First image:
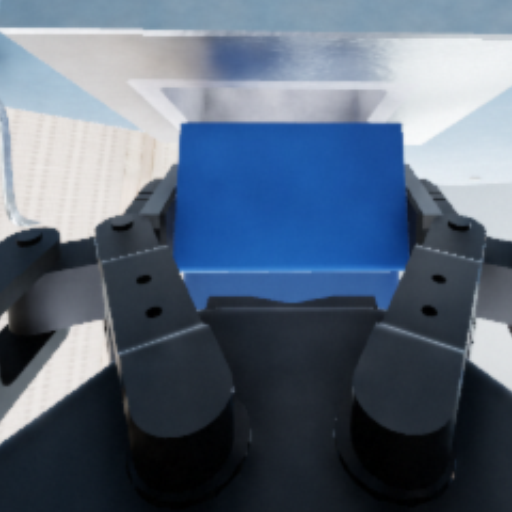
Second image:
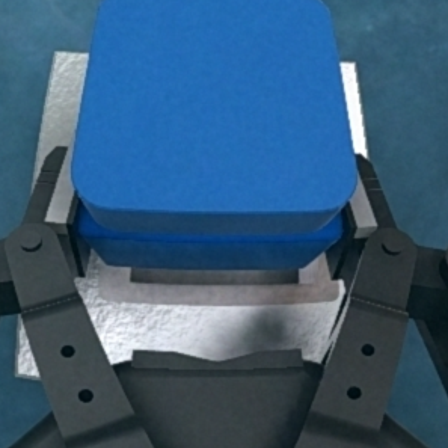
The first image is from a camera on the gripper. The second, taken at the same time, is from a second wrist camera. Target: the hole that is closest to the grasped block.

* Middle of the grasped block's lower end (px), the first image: (291, 134)
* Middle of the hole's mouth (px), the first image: (276, 116)
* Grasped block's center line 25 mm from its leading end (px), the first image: (291, 209)
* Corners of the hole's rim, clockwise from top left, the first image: (157, 87), (389, 89), (356, 135), (200, 134)
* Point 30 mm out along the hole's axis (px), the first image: (275, 207)
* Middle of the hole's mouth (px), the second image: (221, 191)
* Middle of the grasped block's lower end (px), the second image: (206, 176)
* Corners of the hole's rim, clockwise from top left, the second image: (132, 102), (307, 107), (318, 282), (120, 281)
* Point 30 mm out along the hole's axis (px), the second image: (228, 166)
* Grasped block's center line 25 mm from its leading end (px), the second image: (209, 144)
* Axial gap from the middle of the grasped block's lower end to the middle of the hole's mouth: 5.5 mm
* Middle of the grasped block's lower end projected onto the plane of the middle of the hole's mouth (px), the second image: (206, 180)
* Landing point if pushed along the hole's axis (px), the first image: (291, 119)

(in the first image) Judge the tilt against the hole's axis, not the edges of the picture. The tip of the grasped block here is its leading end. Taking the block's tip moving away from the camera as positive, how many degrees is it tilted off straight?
-5.3°

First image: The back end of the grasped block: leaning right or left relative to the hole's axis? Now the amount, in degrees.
0.5° right

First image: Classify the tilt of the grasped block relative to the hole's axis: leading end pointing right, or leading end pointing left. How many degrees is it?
0.5° left

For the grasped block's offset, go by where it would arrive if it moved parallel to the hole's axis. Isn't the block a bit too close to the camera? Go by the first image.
No

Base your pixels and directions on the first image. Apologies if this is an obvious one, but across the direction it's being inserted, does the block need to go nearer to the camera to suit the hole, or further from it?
nearer
